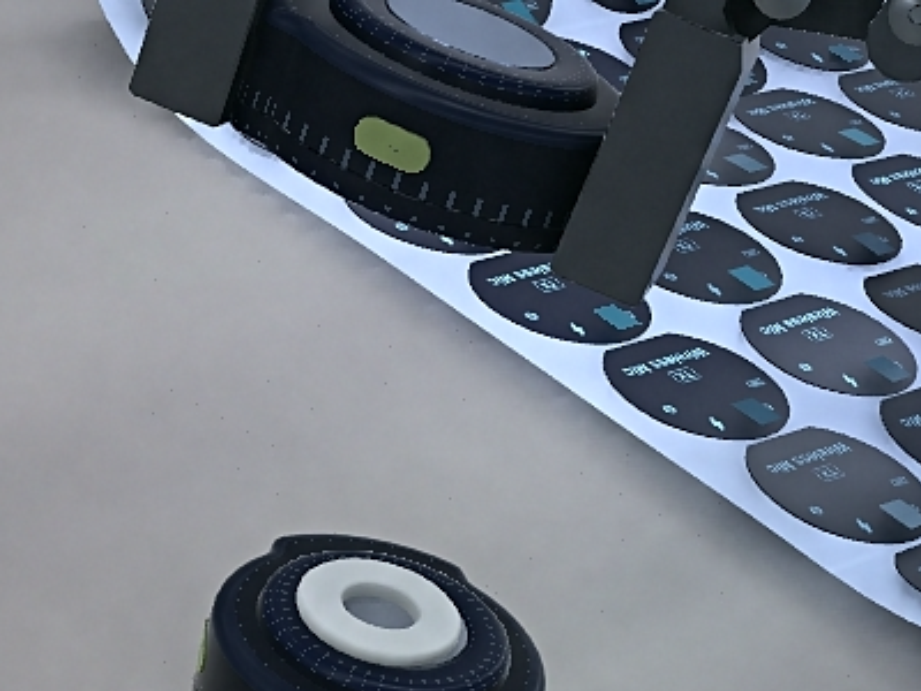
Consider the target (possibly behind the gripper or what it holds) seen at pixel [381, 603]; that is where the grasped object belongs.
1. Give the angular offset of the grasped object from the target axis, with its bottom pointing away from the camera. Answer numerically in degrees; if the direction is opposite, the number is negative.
-7.1
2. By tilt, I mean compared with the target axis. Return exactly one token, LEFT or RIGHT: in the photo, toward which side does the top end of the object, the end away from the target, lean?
RIGHT
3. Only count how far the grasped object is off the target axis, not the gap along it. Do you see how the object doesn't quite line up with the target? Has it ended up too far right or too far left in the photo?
It's ended up too far left.
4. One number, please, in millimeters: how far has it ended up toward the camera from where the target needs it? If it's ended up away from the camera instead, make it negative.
-5.3 mm
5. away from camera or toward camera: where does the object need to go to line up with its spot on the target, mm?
toward camera, 5.3 mm
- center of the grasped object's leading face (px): (409, 167)
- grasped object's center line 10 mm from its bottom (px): (451, 50)
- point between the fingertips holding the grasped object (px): (414, 149)
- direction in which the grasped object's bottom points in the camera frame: [-0.34, 0.84, 0.42]
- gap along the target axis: 36.6 mm
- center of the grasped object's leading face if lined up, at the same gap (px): (493, 221)
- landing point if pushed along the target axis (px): (305, 547)
